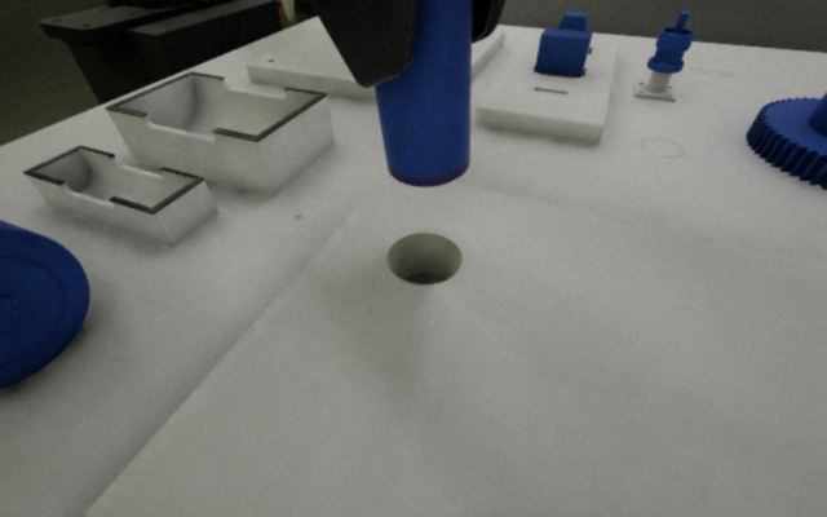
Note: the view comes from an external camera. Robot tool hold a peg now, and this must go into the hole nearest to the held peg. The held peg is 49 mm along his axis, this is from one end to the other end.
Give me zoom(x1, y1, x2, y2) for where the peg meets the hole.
zoom(260, 0, 760, 500)
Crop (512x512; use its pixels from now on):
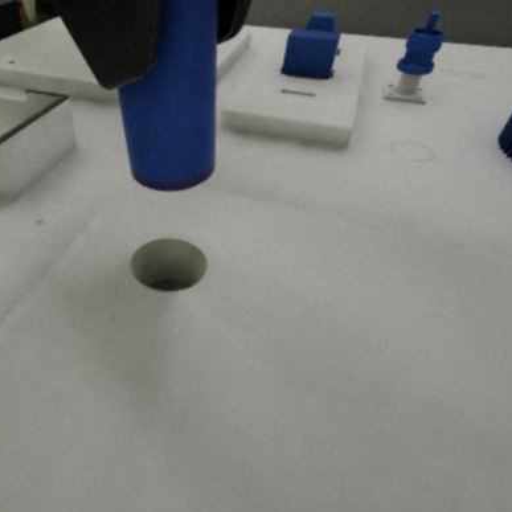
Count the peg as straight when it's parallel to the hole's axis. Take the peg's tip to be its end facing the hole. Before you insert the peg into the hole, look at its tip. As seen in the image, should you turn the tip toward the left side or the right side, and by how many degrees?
The left side, 4 degrees
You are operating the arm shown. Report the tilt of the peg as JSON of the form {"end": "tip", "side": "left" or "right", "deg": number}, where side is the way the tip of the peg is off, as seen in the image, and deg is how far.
{"end": "tip", "side": "right", "deg": 4}
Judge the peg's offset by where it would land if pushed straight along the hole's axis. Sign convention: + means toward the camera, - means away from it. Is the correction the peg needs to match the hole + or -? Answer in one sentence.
The correction is +.
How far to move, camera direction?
3.7 mm toward the camera.
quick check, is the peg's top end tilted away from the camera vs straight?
no
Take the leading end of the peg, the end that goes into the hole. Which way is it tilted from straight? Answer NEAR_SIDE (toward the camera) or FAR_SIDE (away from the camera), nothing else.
FAR_SIDE
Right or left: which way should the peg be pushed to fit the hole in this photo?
It should be pushed to the left.
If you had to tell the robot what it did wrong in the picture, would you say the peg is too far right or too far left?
I'd say it's too far right.
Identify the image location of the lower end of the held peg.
(172, 167)
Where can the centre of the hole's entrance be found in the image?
(168, 262)
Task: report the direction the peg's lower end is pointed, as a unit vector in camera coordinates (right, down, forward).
[0.09, 0.68, 0.72]
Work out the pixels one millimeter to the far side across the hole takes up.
3.1
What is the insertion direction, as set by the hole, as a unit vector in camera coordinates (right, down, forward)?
[0.02, 0.73, 0.68]
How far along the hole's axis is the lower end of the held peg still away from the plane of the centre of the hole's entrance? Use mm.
21.4 mm
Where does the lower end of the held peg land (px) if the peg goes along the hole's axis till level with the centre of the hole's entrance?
(171, 251)
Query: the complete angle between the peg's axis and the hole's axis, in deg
5
